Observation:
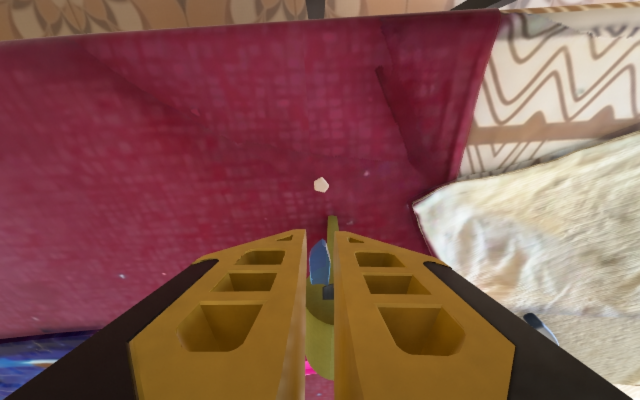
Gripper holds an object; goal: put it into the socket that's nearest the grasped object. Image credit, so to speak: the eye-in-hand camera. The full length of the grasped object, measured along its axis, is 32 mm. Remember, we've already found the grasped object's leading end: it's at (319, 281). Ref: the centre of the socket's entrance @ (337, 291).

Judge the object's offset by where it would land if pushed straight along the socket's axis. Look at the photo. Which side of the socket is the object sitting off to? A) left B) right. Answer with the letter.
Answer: A
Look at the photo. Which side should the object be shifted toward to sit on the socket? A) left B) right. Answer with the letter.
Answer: B
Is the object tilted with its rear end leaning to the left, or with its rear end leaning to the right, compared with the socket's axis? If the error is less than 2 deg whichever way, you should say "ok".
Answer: ok
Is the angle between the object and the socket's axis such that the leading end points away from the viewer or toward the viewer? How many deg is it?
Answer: 17.7 deg away
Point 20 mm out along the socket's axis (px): (339, 258)
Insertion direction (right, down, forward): [0.00, 0.89, 0.46]
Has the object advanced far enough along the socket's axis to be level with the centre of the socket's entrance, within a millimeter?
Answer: No
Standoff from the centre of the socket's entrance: 5.5 mm
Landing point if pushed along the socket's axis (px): (319, 290)
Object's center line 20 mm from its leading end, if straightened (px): (320, 247)
